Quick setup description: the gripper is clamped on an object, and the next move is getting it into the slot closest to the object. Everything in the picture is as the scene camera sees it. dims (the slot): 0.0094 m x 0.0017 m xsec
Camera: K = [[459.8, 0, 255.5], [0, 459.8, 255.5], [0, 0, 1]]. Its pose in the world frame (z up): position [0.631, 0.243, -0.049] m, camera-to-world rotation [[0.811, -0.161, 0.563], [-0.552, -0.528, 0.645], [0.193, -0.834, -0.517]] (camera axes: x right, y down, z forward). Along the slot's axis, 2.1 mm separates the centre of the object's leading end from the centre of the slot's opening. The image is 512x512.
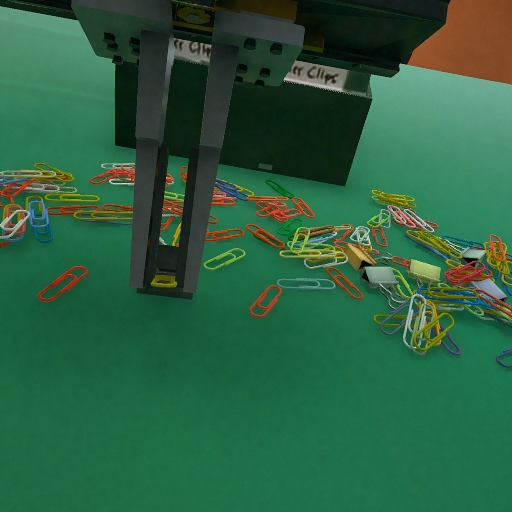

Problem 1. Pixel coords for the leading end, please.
(166, 276)
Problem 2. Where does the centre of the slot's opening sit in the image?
(169, 271)
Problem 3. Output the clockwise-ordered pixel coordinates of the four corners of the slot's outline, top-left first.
(156, 267), (182, 270), (181, 275), (156, 272)
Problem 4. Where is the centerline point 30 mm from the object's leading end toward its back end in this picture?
(161, 284)
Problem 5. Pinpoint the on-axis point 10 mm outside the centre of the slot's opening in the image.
(168, 272)
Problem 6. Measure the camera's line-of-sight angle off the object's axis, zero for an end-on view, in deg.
5°
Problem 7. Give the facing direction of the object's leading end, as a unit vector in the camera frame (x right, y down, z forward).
[-0.14, -0.03, 0.99]
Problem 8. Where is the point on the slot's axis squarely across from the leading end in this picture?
(169, 271)
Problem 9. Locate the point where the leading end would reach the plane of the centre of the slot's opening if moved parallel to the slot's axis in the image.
(167, 276)
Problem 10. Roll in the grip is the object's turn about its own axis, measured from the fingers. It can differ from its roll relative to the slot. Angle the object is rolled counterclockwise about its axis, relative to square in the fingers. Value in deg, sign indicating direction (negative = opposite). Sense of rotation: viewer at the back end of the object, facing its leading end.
2
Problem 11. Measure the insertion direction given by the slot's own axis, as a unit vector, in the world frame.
[0.44, 0.73, -0.53]
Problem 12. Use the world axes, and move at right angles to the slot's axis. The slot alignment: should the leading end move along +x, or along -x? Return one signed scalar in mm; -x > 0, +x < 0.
-1.0
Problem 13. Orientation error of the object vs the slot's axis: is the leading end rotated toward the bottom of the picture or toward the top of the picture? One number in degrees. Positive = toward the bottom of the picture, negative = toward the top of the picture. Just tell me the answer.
-1
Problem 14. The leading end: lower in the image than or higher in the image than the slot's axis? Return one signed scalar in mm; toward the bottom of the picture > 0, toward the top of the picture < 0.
1.9
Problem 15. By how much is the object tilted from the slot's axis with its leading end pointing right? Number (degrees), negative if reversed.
0
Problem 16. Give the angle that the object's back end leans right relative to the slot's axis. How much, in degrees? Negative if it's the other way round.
0
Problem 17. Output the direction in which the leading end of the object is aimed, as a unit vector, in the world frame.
[0.45, 0.73, -0.51]
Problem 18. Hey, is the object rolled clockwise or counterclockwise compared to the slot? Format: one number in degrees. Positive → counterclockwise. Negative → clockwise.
3
